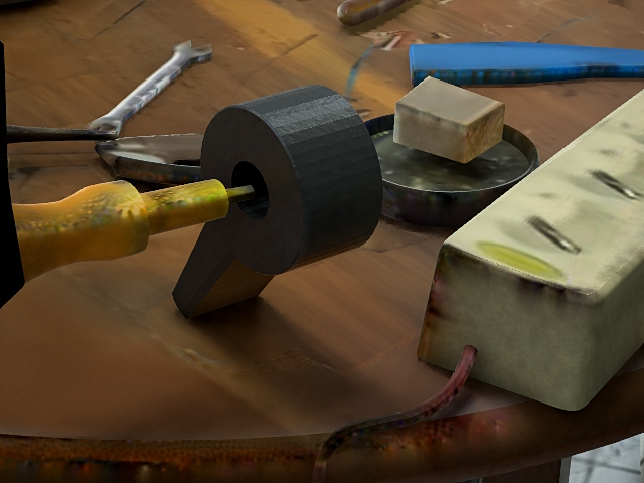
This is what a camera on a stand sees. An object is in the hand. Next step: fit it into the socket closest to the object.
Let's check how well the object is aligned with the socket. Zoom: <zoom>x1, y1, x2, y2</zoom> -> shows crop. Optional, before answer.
<zoom>130, 90, 310, 270</zoom>
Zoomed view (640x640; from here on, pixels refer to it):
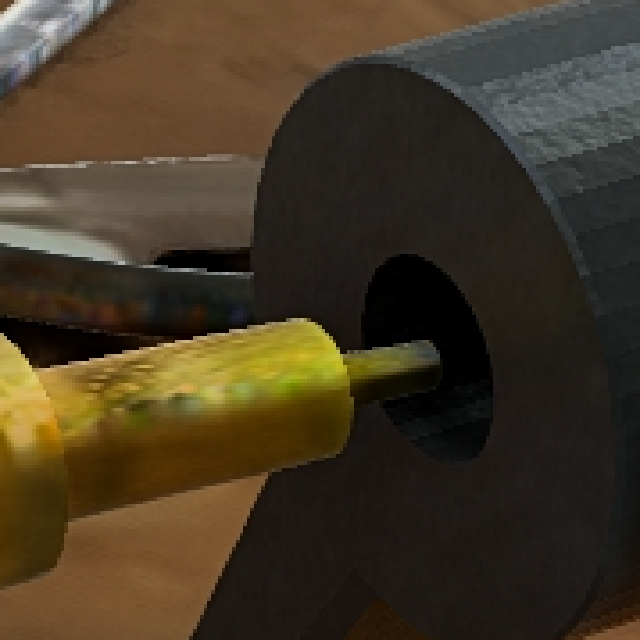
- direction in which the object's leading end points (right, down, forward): [0.79, -0.19, 0.58]
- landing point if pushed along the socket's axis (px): (431, 364)
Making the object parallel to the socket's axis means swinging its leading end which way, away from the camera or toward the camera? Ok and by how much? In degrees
1.2 deg toward
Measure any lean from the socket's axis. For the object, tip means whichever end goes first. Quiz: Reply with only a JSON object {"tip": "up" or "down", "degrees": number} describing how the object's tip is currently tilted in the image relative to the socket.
{"tip": "down", "degrees": 4.0}
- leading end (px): (427, 365)
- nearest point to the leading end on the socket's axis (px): (423, 363)
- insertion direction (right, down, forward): [0.78, -0.26, 0.57]
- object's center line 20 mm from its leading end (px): (216, 409)
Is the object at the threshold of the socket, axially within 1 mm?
yes
